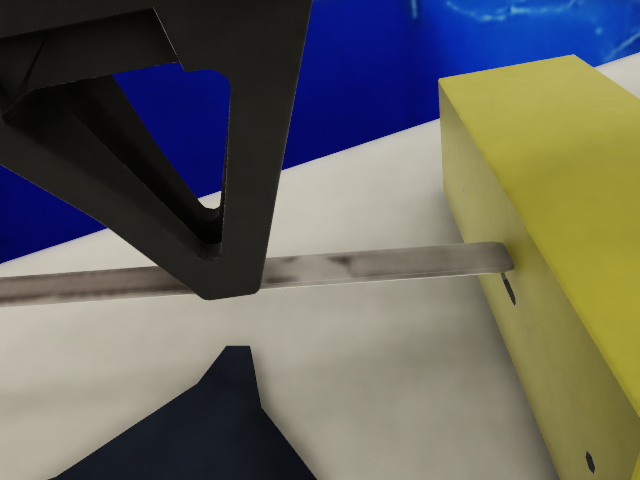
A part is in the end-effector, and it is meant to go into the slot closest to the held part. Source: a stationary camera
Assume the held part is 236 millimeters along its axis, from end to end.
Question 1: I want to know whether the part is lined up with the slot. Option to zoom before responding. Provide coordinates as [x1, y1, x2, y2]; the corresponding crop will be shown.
[360, 130, 570, 340]
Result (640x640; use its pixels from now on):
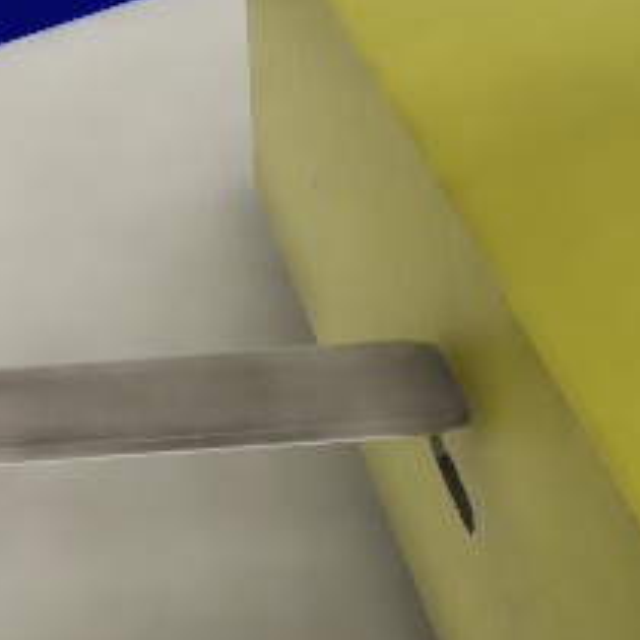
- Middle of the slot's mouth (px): (450, 475)
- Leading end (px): (451, 383)
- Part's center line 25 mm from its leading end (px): (144, 405)
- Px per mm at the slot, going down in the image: 11.8
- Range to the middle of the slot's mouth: 14.2 cm
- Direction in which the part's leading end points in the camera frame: [1.00, -0.07, -0.04]
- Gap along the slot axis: 0.3 mm
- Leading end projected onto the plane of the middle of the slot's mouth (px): (455, 382)
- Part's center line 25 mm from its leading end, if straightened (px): (144, 426)

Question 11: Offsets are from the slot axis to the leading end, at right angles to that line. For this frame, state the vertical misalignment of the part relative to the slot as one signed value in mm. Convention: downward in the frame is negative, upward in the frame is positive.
+7.6 mm

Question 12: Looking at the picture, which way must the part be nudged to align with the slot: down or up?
Down

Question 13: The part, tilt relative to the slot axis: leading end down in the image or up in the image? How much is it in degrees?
Down, 4°

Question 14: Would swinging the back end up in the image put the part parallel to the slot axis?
No

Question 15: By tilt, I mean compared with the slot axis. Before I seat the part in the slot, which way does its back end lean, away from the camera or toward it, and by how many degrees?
Toward the camera, by 4 degrees.

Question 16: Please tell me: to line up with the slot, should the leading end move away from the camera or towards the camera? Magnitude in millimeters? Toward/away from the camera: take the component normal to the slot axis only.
Away, 7.0 mm
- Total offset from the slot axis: 10.3 mm
